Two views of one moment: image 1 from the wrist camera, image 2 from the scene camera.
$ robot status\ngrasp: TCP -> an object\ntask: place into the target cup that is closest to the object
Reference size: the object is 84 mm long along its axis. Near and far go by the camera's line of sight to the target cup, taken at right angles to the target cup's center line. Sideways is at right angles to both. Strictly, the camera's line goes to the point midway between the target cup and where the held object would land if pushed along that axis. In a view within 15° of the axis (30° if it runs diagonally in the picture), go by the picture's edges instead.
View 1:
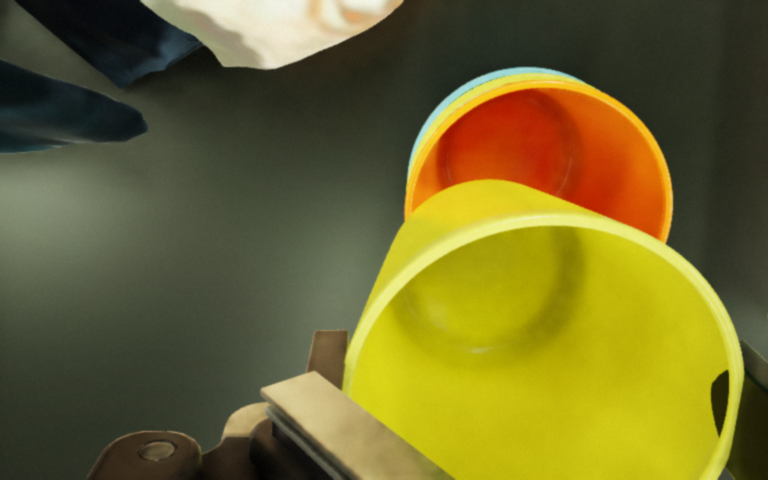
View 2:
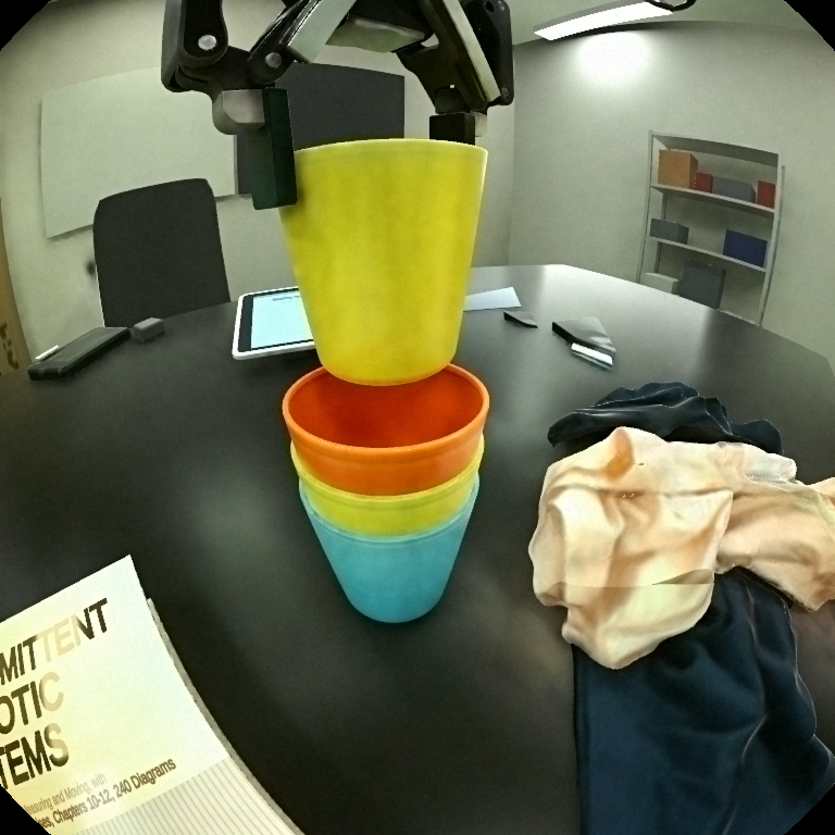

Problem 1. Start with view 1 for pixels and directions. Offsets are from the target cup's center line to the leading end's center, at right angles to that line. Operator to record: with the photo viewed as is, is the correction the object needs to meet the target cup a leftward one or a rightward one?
Rightward
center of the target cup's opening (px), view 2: (385, 391)
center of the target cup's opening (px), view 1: (537, 214)
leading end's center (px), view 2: (387, 358)
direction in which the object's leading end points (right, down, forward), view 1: [-0.01, -0.28, 0.96]
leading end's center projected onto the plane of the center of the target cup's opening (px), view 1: (481, 266)
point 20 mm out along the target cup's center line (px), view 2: (383, 340)
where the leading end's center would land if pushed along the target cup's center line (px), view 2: (387, 367)
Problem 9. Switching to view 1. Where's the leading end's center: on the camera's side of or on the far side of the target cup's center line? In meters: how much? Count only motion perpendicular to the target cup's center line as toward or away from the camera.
0.010 m to the far side
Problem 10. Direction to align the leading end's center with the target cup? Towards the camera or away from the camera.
towards
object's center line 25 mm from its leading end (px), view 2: (384, 302)
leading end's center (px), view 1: (482, 271)
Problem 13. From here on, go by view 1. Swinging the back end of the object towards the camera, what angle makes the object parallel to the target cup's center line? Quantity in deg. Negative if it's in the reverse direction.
0.0
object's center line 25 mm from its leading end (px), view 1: (495, 301)
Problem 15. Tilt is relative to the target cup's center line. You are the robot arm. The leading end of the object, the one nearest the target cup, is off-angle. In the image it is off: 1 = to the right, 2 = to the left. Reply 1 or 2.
2
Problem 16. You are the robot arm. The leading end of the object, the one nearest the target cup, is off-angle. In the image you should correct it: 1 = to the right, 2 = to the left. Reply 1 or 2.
1
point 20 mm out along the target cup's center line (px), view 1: (547, 235)
